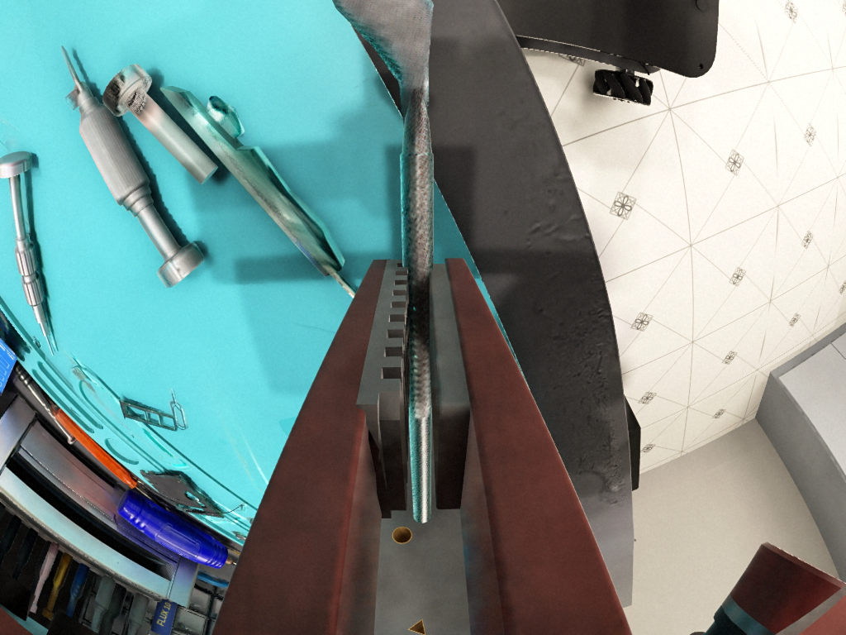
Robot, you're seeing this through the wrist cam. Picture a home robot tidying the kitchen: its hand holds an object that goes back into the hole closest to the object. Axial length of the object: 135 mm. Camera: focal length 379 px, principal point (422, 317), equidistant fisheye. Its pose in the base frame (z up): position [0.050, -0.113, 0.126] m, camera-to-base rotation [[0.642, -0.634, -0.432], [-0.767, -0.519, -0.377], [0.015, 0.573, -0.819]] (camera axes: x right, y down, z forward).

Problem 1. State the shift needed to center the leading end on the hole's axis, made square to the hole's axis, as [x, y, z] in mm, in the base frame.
[-4.7, 5.4, 0.0]
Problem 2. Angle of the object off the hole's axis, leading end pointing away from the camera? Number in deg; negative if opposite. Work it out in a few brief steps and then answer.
If it were straight, the object would be seen about 25° from end-on
It's seen about 32° from end-on
Its back end leans 32 - 25 = 7° further from the camera, so its leading end points nearer to the camera
=> -7
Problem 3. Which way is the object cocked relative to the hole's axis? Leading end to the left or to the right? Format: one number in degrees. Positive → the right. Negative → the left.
-1
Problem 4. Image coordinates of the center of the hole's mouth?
(402, 535)
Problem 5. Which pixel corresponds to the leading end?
(422, 517)
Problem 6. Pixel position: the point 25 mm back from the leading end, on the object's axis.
(421, 468)
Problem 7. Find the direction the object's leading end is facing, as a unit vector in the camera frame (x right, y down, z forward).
[0.01, 0.88, 0.47]
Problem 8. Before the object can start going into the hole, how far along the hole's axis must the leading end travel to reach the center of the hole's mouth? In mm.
15.3 mm
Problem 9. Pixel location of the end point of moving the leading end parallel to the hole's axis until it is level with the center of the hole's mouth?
(423, 534)
